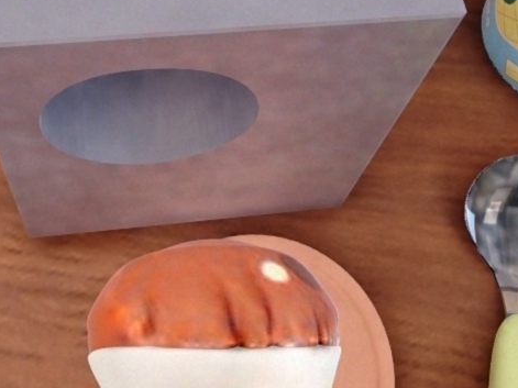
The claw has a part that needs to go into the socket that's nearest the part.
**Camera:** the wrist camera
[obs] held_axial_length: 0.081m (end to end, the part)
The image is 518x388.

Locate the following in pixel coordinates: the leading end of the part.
(209, 245)

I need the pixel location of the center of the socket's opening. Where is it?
(150, 120)

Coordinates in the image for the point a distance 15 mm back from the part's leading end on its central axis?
(213, 320)

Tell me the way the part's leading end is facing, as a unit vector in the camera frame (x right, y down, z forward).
[-0.06, -0.89, 0.45]

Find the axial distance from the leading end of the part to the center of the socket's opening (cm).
3.23

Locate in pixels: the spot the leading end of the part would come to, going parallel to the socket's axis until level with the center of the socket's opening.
(191, 105)

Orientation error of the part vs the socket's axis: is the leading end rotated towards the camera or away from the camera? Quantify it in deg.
2° towards

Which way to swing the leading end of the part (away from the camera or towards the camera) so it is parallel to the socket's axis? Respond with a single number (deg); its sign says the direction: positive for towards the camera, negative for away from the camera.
-2

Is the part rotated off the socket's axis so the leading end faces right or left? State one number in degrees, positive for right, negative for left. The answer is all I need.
+5

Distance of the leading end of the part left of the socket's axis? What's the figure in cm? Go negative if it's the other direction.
-0.96

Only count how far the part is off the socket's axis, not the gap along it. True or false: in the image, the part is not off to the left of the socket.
True

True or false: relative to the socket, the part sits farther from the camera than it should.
False

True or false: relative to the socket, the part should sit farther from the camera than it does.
True

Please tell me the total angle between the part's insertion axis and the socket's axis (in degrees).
5

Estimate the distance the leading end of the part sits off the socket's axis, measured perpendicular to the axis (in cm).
1.09
